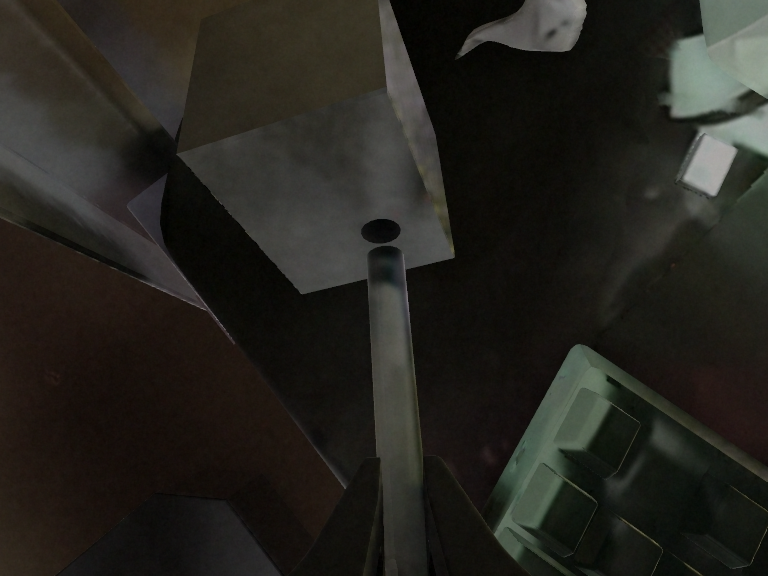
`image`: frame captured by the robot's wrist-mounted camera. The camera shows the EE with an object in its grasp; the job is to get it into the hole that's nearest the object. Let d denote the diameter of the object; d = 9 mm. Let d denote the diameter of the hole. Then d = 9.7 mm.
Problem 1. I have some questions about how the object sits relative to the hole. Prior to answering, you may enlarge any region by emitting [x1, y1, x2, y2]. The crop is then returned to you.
[310, 210, 480, 380]
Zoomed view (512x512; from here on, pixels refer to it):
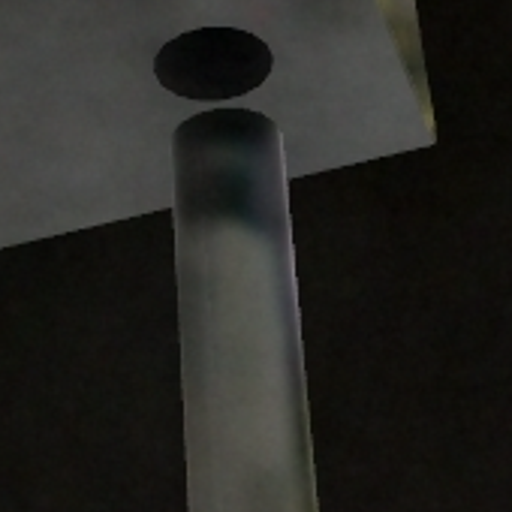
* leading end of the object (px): (224, 121)
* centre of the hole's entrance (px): (213, 64)
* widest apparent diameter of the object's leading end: 96 px
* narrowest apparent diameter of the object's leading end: 57 px
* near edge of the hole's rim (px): (210, 26)
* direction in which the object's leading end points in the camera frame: [-0.06, -0.84, 0.54]
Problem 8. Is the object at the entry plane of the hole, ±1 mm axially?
no
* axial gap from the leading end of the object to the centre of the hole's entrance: 3 mm
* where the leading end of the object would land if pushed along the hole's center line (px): (222, 91)
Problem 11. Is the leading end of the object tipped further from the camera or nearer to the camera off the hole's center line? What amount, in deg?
0 deg
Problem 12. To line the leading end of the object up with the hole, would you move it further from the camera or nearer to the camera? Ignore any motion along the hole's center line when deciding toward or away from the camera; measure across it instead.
nearer
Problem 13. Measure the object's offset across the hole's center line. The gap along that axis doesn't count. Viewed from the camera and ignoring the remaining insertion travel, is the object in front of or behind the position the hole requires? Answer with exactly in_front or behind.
behind
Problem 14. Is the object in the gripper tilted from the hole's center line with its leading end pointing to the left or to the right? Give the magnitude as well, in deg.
0 deg
